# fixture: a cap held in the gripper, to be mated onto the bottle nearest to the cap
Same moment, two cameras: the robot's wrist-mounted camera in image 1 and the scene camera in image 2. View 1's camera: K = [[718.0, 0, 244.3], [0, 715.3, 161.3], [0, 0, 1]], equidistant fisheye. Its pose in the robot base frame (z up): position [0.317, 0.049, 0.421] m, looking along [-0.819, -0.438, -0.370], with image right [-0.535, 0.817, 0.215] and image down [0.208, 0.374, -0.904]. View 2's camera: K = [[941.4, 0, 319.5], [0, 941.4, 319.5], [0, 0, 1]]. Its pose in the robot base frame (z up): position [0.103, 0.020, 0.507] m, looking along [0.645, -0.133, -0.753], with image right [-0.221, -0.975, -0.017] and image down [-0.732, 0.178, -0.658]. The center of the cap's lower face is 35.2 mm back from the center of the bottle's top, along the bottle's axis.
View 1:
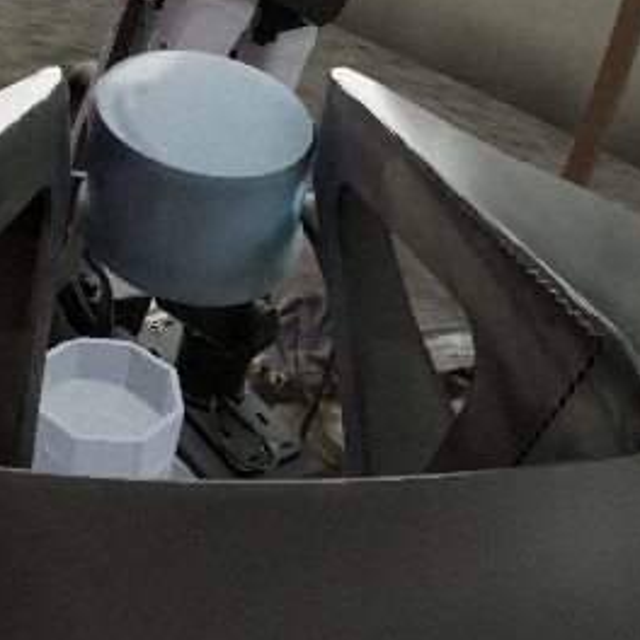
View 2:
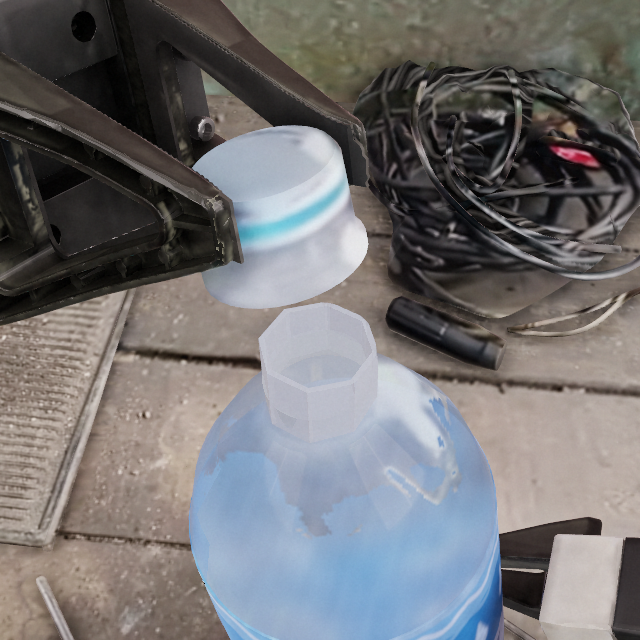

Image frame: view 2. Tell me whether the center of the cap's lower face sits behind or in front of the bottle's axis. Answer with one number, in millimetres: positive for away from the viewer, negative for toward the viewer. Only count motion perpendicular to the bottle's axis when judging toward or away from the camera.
-6
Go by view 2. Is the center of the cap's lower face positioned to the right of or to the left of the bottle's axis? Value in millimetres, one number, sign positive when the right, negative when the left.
-6
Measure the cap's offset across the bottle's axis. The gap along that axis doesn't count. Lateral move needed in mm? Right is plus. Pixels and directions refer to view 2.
6 mm
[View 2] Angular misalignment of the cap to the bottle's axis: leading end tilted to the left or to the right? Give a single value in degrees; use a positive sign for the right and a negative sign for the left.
+10
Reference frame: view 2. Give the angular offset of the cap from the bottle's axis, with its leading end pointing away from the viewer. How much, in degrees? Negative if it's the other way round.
-12
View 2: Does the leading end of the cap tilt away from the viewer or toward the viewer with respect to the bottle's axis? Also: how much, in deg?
12° toward
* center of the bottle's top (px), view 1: (107, 385)
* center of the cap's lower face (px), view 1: (190, 220)
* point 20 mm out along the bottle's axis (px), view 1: (122, 293)
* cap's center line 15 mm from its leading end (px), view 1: (207, 141)
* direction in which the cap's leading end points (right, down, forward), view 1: [-0.20, 0.77, 0.60]
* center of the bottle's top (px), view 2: (317, 345)
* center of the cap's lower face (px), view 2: (285, 257)
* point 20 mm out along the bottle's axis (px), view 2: (315, 287)
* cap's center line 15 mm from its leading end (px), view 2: (267, 194)
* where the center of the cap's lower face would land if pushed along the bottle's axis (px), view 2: (292, 365)
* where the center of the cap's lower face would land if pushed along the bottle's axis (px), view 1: (154, 394)
